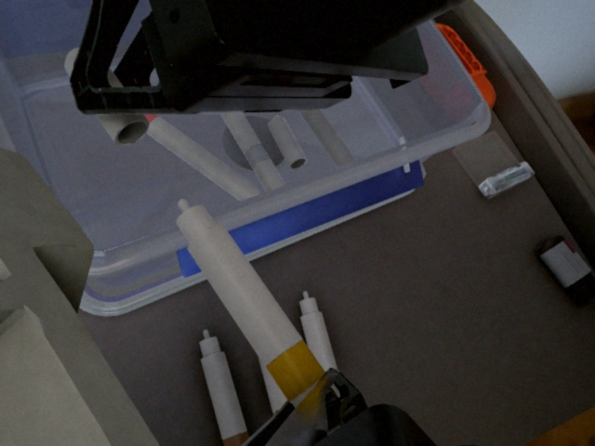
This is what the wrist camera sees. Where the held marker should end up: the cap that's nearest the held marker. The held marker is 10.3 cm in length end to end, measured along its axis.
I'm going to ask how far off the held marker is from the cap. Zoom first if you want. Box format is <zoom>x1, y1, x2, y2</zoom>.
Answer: <zoom>70, 70, 300, 300</zoom>
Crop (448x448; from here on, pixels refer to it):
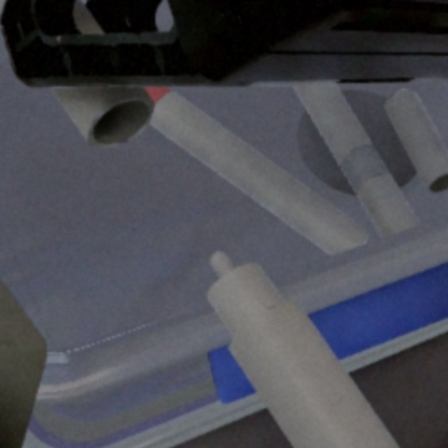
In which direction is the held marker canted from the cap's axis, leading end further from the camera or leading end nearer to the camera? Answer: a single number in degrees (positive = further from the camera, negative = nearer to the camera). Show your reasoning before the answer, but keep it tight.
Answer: If it were straight, the held marker would be seen about 67° from end-on
It's seen about 66° from end-on
Its tail end leans 67 - 66 = 1° nearer to the camera, so its leading end points further from the camera
So: 1
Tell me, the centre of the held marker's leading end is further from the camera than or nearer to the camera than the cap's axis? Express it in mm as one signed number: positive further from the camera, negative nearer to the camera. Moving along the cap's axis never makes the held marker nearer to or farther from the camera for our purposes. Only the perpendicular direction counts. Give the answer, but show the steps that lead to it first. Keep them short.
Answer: Leading end at (214, 253), cap at (121, 122)
Gap along the axis ≈ 31.8 mm
Pushed straight in, it lands at (118, 116)
Its miss has a component of 6.8 px nearer to the camera
Scale that way ≈ 3.09 px/mm
Offset = 6.8 / 3.09 = 2.2 mm
So: -2.2
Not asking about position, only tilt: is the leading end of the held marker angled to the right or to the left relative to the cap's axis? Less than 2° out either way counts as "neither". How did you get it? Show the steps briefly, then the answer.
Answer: Leading end at (214, 253)
30 mm back along its center line: (310, 395)
If it were straight, that would be at (313, 394)
The difference has a component of 2.8 px to the left
At about 6.22 px/mm, that's 2.8 / 6.22 = 0.5 mm
Its tail end leans asin(0.5 / 30) = 1° that way, so its leading end points to the right
So: neither
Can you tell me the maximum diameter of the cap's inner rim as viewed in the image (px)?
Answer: 62
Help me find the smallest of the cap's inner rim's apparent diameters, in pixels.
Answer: 34
